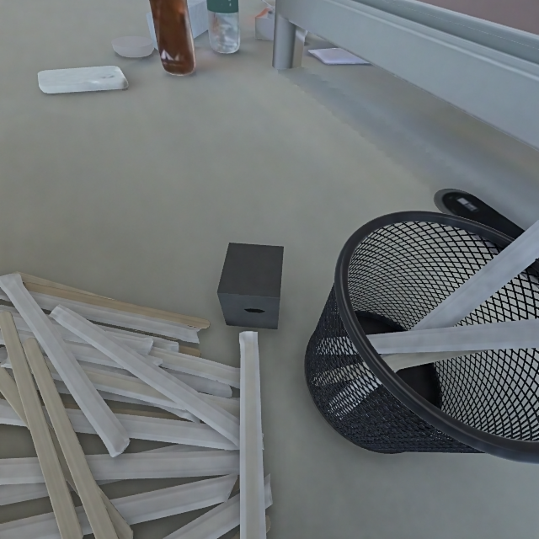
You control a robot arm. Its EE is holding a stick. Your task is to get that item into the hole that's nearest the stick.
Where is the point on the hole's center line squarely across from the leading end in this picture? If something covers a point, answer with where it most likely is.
(251, 332)
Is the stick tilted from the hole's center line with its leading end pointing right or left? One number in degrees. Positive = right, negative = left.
-8.5
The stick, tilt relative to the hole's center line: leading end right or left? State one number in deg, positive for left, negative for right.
8.5
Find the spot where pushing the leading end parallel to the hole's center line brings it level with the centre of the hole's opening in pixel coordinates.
(251, 309)
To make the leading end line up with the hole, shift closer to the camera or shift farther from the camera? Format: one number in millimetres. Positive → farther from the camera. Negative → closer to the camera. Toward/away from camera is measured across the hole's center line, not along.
0.4
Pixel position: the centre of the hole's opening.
(254, 310)
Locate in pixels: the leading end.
(248, 331)
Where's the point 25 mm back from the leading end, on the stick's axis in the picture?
(249, 376)
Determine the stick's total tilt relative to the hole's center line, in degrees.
8.5
